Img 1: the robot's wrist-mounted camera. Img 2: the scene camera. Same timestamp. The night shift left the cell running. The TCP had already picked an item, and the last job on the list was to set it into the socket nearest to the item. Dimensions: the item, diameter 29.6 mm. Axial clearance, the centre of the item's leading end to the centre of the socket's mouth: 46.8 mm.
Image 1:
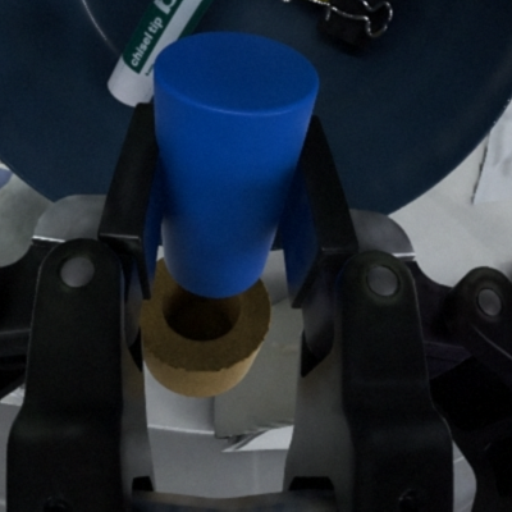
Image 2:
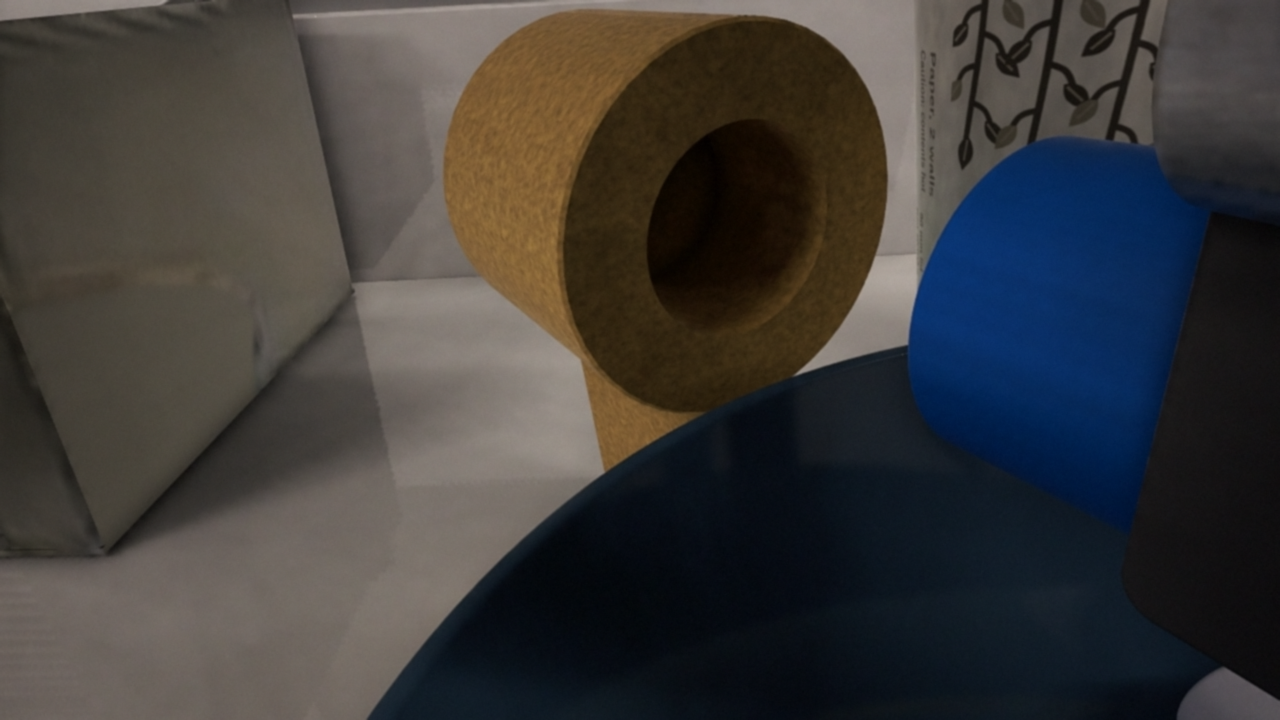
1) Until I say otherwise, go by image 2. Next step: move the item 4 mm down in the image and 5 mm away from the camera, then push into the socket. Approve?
Yes. It's already straight, so go ahead.
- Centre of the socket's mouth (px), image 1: (201, 305)
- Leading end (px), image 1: (215, 253)
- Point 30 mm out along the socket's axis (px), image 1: (204, 266)
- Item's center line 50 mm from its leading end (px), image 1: (231, 111)
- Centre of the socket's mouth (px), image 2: (742, 232)
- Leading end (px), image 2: (1020, 299)
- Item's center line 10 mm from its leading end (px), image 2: (1124, 331)
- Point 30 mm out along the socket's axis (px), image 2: (899, 295)
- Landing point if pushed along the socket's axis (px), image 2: (727, 197)
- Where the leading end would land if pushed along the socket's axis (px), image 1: (207, 318)

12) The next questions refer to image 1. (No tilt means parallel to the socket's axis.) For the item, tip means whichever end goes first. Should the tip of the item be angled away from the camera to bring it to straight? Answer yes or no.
no

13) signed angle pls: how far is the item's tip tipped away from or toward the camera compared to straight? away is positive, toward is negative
+1.7°

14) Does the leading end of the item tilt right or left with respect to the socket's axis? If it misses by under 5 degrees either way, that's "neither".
neither
